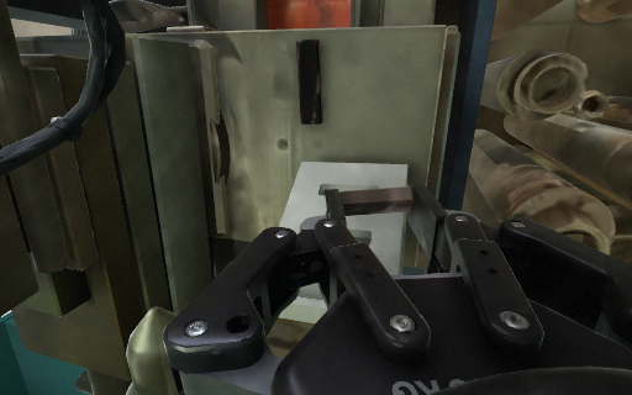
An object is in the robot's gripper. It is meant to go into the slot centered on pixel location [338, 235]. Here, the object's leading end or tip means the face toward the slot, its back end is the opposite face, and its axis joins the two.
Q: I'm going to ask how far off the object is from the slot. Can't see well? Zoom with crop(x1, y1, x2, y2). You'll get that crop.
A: crop(270, 40, 560, 330)
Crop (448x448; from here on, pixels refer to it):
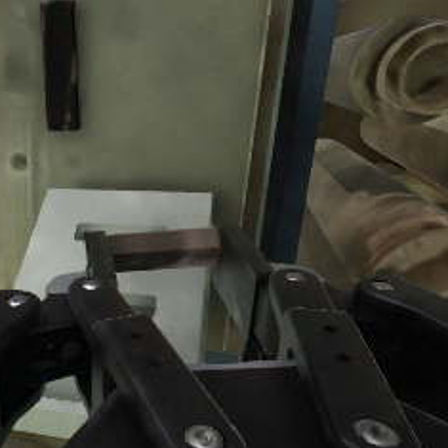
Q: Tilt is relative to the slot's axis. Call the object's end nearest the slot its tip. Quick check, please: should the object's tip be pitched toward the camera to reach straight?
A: Yes
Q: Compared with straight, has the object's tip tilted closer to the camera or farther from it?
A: Farther from the camera.
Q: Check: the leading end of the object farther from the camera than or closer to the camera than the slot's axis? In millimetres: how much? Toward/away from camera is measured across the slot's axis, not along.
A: closer, 4 mm
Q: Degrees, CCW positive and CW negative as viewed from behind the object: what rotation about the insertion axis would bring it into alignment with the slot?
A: -15°
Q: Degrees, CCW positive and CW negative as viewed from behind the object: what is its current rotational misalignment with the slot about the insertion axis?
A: 15°
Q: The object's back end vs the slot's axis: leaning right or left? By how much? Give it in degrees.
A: right, 7°
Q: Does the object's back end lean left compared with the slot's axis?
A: no
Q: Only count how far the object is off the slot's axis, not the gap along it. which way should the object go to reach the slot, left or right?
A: left
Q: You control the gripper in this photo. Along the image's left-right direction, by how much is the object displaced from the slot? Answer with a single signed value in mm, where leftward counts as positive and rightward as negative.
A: -22 mm
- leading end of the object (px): [158, 258]
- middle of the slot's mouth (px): [104, 302]
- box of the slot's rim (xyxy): [53, 287, 157, 319]
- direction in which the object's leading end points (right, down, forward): [0.03, 0.42, 0.91]
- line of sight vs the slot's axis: 34°
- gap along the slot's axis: 27 mm
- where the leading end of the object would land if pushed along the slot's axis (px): [162, 302]
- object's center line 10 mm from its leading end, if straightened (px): [156, 240]
